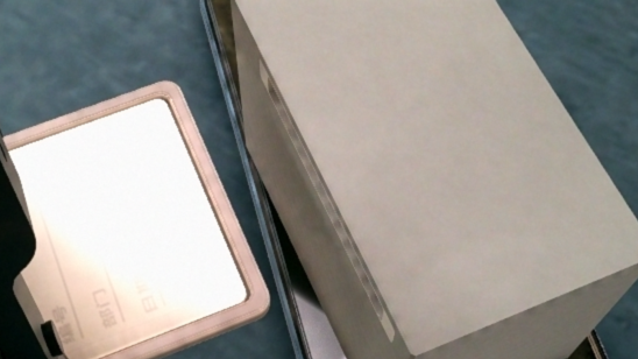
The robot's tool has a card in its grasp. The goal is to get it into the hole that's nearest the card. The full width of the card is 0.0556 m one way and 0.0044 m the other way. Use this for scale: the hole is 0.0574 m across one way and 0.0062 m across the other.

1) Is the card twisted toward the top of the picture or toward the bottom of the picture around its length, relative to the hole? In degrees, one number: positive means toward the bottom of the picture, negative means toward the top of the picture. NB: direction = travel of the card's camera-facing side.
-0.6
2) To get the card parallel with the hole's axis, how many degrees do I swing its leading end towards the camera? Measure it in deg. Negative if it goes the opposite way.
-0.9
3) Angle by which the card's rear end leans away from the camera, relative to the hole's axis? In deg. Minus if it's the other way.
0.9
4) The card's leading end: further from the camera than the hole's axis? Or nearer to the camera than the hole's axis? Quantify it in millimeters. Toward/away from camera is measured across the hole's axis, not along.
0.4 mm nearer
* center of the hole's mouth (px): (321, 193)
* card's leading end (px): (222, 188)
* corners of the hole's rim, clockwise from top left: (267, 75), (383, 310), (381, 321), (268, 91)
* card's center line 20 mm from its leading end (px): (127, 224)
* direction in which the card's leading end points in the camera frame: [0.92, -0.36, 0.13]
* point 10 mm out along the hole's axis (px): (276, 210)
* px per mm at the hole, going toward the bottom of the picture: 5.0
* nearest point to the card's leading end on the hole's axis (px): (236, 225)
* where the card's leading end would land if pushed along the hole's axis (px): (308, 156)
